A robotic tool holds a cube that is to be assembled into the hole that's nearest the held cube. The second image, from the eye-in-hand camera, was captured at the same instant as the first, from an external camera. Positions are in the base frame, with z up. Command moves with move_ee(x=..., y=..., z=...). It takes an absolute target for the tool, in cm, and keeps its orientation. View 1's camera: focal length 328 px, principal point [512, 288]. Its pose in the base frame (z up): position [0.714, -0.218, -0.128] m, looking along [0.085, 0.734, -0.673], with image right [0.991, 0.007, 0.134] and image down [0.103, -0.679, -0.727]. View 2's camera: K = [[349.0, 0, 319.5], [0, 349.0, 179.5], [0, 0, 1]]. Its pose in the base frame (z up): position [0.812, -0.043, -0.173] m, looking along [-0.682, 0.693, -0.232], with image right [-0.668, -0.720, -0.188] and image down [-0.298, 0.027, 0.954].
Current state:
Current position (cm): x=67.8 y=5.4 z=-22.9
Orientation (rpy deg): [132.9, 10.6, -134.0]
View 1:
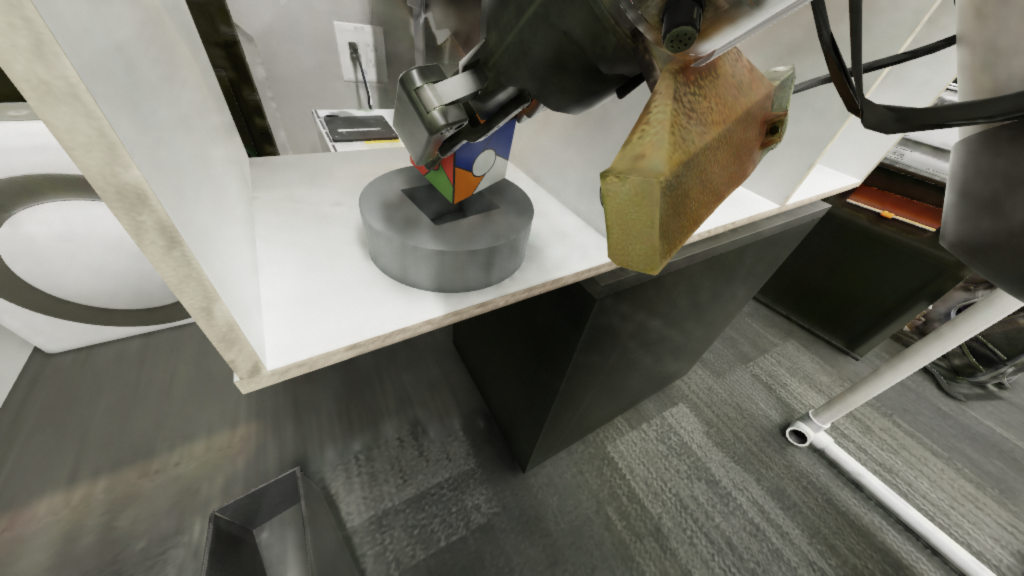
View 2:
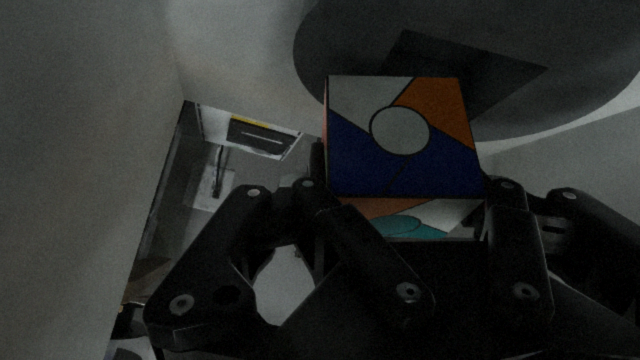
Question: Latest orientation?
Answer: [132.9, 10.6, -134.0]
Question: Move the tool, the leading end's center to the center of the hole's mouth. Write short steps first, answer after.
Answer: Now at x=67.8 y=5.4 z=-22.9
Move by x=-0.3 y=-2.9 z=-1.2
x: 67.8 - 0.3 = 67.5
y: 5.4 - 2.9 = 2.5
z: -22.9 - 1.2 = -24.1
So: move_ee(x=67.5, y=2.5, z=-24.1)
